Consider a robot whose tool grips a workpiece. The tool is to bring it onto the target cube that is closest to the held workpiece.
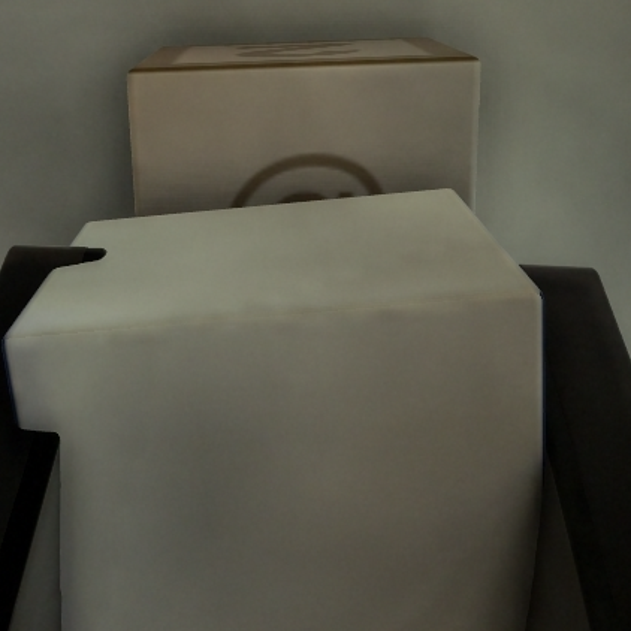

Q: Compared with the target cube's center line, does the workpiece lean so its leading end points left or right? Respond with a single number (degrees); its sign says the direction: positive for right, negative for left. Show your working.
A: Leading end at (282, 378)
30 mm back along its center line: (289, 555)
If it were straight, that would be at (288, 556)
The difference has a component of 0.7 px right
At about 16.96 px/mm, that's 0.7 / 16.96 = 0.0 mm
Its back end leans asin(0.0 / 30) = 0° that way
Answer: 0

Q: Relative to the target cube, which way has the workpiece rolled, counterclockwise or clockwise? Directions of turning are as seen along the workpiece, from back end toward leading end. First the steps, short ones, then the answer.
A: Across its leading end, its midline runs from (107, 392) to (461, 363)
Matched to the target cube, that would run from (106, 381) to (461, 374)
So it's rolled about 4° counterclockwise
Answer: Counterclockwise

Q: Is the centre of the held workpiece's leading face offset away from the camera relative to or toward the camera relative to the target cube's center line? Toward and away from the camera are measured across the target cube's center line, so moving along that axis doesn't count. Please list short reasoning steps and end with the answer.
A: Leading end at (282, 378), target cube at (304, 237)
Gap along the axis ≈ 8.3 mm
Pushed straight on, it lands at (281, 346)
Its miss has a component of 106.4 px away from the camera
Scale that way ≈ 10.63 px/mm
Offset = 106.4 / 10.63 = 10.0 mm
Answer: Away

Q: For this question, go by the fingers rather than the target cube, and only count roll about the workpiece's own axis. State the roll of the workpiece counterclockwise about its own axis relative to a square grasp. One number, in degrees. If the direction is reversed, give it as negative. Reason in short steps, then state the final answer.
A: Across its leading end, its midline runs from (107, 392) to (461, 363)
Square in the fingers, that would run from (105, 371) to (460, 384)
So it's rolled about 7° counterclockwise
Answer: 7

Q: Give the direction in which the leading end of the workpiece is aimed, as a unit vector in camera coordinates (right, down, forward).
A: [0.04, -0.33, 0.94]

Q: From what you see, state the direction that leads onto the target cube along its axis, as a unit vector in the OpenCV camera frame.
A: [0.04, -0.34, 0.94]

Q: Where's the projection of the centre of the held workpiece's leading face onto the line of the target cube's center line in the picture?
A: (307, 261)

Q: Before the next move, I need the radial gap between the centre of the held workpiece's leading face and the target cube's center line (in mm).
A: 10.4 mm
